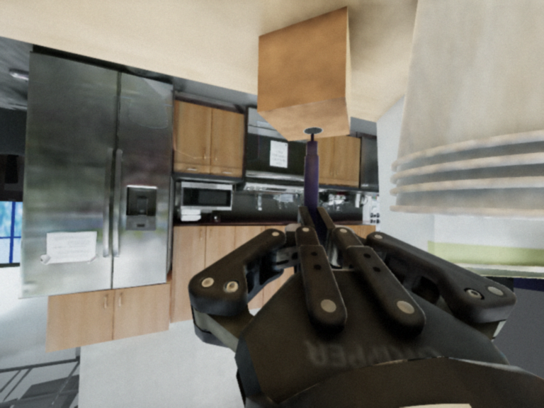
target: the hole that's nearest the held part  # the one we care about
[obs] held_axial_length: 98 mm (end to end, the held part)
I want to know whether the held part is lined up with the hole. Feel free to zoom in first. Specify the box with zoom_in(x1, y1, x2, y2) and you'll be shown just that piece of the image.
zoom_in(250, 120, 350, 220)
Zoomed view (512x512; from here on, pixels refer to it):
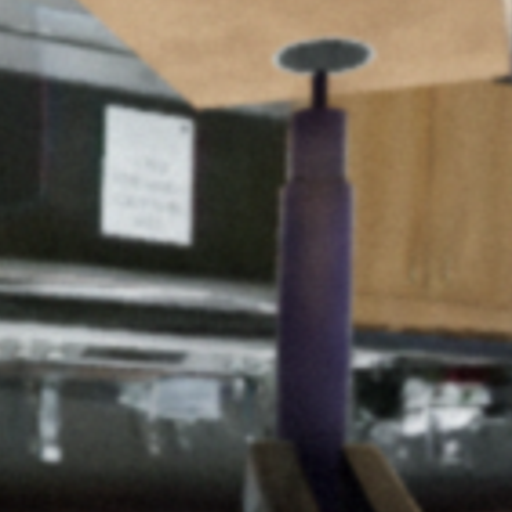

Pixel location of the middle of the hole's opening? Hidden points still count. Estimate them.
(323, 57)

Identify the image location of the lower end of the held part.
(319, 69)

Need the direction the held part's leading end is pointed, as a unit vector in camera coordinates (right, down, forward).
[0.03, -1.00, 0.02]

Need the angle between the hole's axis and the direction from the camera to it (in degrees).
70 degrees

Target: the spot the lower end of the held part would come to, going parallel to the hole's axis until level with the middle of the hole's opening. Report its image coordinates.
(320, 65)

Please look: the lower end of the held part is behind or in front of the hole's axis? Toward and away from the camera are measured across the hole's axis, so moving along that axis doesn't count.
Behind

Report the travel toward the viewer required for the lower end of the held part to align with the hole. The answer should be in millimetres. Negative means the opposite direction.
3.3

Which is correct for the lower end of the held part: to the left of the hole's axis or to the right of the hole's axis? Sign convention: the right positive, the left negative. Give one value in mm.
-0.5
